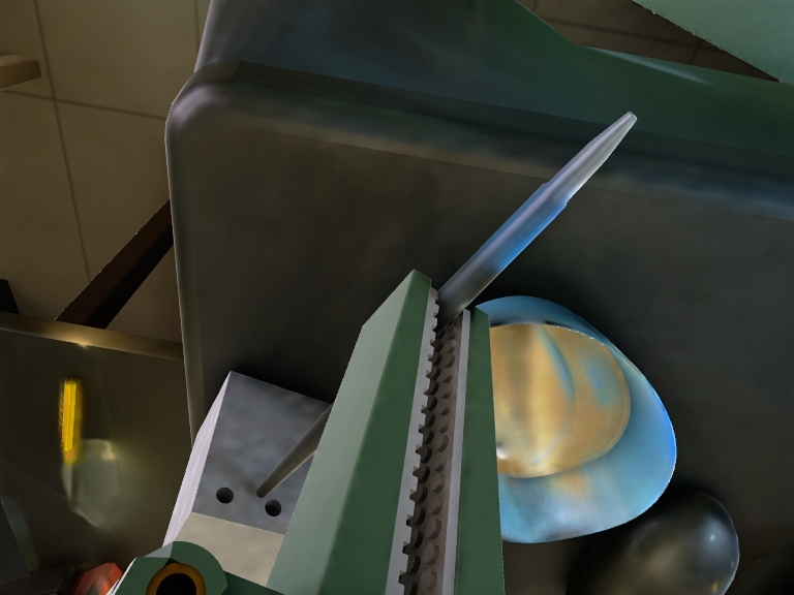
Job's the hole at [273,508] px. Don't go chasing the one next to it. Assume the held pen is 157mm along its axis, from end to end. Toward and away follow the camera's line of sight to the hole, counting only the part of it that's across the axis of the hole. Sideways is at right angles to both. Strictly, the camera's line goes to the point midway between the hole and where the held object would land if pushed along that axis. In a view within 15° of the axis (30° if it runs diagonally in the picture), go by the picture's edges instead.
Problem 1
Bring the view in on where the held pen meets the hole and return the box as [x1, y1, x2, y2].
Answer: [190, 420, 300, 530]
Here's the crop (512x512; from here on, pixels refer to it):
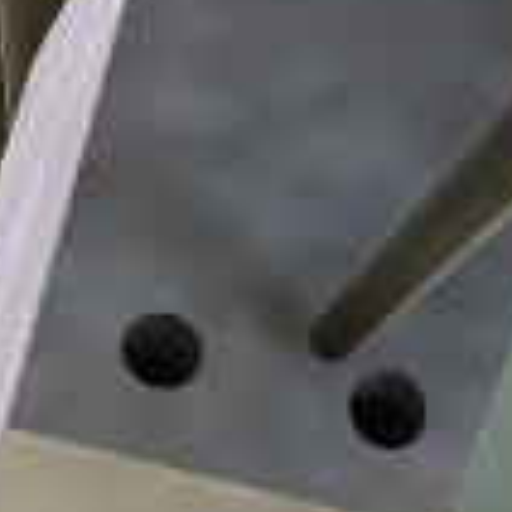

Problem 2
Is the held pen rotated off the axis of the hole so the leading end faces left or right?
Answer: Left

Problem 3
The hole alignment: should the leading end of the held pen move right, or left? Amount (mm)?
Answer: Right, 6.2 mm

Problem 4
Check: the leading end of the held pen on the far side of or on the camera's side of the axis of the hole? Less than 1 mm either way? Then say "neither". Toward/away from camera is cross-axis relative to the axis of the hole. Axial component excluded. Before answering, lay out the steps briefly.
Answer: Leading end at [328, 341], hole at [388, 409]
Gap along the axis ≈ 1.4 mm
Pushed straight in, it lands at [321, 351]
Its miss has a component of 8.4 px away from the camera
Scale that way ≈ 12.58 px/mm
Offset = 8.4 / 12.58 = 0.7 mm
So: neither

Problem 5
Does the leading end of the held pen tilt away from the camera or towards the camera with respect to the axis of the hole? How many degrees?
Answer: Away, 4°

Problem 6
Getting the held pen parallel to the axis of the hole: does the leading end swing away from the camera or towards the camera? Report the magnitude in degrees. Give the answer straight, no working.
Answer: Towards, 4°

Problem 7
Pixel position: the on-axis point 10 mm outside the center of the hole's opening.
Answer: [441, 336]

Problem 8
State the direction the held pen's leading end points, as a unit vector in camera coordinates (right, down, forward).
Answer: [-0.54, 0.61, 0.58]

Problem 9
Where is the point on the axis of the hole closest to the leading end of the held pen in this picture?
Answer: [395, 399]

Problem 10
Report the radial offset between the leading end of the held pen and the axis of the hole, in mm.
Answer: 6.3 mm
